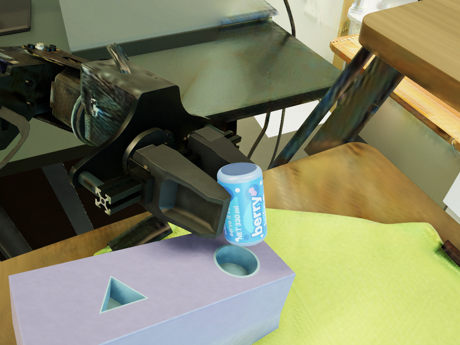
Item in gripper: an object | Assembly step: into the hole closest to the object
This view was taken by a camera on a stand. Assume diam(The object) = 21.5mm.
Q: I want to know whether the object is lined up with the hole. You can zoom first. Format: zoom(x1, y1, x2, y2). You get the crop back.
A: zoom(140, 145, 340, 345)
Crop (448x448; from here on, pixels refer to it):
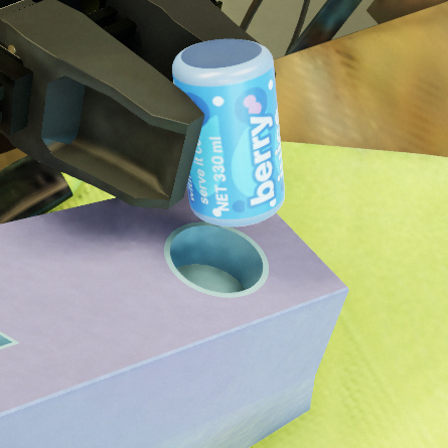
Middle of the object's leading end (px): (237, 207)
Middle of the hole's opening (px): (216, 257)
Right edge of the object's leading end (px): (283, 207)
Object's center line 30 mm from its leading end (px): (224, 83)
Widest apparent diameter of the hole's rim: 96 px
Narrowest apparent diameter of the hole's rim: 63 px
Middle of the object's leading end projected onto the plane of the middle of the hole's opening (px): (222, 261)
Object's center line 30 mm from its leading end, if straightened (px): (270, 95)
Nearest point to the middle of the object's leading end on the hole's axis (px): (232, 204)

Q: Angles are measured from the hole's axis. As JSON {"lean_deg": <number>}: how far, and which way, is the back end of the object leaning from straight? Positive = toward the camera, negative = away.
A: {"lean_deg": -5}

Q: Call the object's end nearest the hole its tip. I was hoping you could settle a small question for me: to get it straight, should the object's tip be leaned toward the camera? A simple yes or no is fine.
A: No

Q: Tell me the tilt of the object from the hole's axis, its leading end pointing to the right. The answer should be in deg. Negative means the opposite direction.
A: +20
